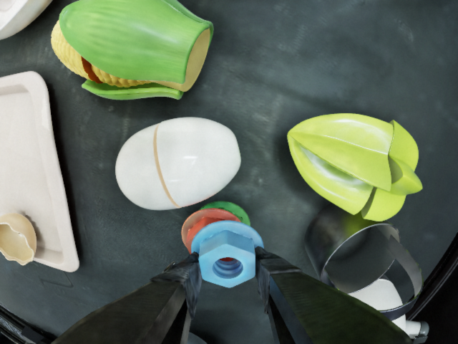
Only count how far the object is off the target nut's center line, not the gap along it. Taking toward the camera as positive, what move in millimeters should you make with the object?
-2.9 mm

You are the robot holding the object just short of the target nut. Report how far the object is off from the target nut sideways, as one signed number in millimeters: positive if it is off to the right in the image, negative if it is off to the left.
+7.1 mm

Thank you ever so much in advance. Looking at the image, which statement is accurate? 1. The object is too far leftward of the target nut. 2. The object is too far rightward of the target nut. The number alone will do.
2

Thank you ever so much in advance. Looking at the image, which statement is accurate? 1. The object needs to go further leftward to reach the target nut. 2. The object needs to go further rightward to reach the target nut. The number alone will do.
1
